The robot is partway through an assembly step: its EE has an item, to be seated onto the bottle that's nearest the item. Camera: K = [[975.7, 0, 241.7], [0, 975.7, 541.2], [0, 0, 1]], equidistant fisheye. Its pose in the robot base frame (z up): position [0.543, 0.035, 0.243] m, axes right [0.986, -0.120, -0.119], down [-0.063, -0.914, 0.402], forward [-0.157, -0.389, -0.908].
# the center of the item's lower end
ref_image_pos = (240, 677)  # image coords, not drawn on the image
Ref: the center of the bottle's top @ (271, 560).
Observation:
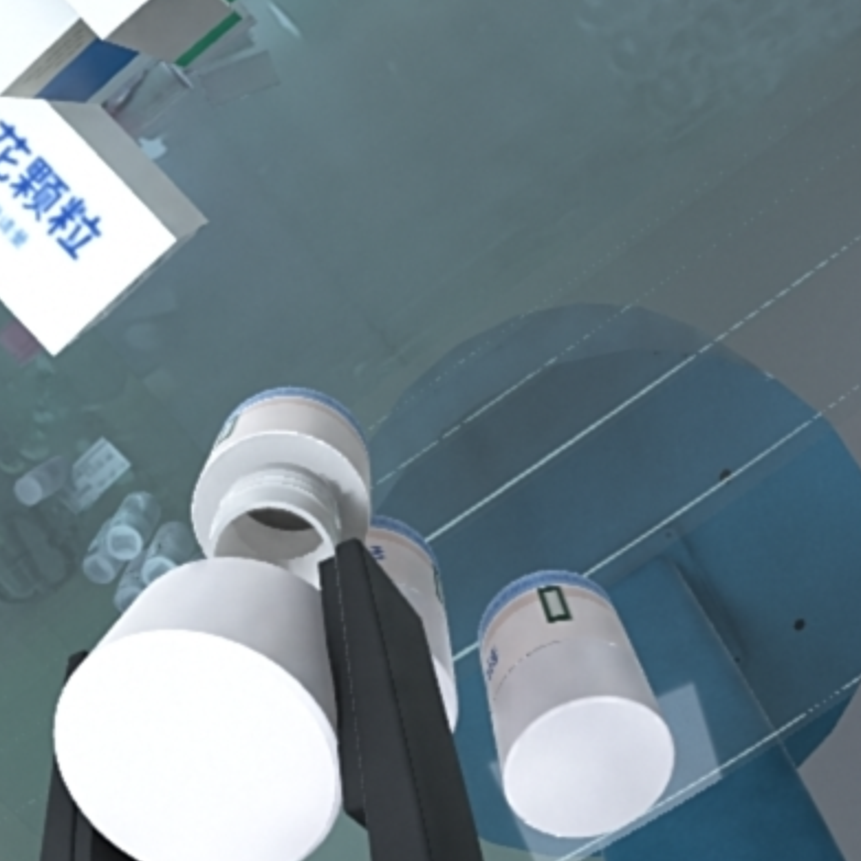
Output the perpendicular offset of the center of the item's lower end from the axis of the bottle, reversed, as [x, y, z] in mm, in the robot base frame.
[-0.3, -3.3, 0.0]
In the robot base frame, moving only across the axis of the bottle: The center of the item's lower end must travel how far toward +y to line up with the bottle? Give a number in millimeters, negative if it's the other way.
-3.3
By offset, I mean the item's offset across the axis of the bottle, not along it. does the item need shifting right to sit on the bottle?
yes
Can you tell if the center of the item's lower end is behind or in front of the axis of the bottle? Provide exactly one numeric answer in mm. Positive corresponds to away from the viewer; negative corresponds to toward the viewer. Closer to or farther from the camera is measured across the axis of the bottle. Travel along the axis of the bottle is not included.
-3.2
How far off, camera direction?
3.2 mm too close to the camera.
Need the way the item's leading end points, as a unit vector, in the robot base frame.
[0.12, -0.07, -0.99]
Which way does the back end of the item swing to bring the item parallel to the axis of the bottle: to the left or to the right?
Right
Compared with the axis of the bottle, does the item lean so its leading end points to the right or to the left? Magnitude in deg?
8 deg right
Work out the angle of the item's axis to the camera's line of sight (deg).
32
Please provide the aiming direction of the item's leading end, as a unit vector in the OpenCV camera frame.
[0.24, -0.34, 0.91]
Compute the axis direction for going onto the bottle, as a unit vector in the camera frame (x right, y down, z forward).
[0.12, -0.40, 0.91]
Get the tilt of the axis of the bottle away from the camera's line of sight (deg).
25
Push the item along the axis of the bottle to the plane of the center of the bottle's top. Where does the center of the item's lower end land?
(270, 546)
